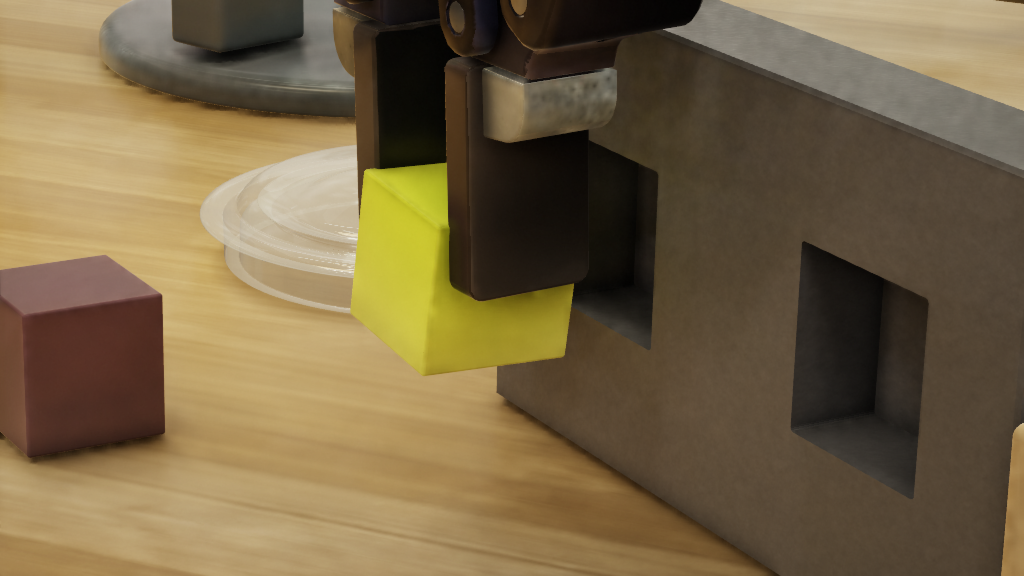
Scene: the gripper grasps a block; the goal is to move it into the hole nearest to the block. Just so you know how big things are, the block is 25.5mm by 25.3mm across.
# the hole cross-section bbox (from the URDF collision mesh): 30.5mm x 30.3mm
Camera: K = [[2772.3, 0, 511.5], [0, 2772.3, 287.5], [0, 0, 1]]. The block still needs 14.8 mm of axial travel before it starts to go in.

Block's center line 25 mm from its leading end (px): (400, 271)
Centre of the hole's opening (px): (605, 237)

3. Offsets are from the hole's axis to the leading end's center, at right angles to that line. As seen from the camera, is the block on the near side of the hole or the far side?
near
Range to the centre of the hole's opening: 46.1 cm

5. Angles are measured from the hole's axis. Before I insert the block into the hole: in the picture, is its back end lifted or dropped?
Lifted

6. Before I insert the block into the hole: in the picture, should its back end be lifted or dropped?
Dropped
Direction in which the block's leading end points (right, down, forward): [0.86, -0.10, 0.50]

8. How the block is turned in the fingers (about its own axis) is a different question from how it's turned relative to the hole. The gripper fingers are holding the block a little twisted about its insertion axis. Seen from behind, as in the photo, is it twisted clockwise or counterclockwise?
Clockwise

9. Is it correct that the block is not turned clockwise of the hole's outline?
No
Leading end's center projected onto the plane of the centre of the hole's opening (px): (612, 243)
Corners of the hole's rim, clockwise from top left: (561, 127), (658, 172), (650, 351), (555, 297)
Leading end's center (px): (535, 255)
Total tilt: 2 degrees
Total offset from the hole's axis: 2.2 mm
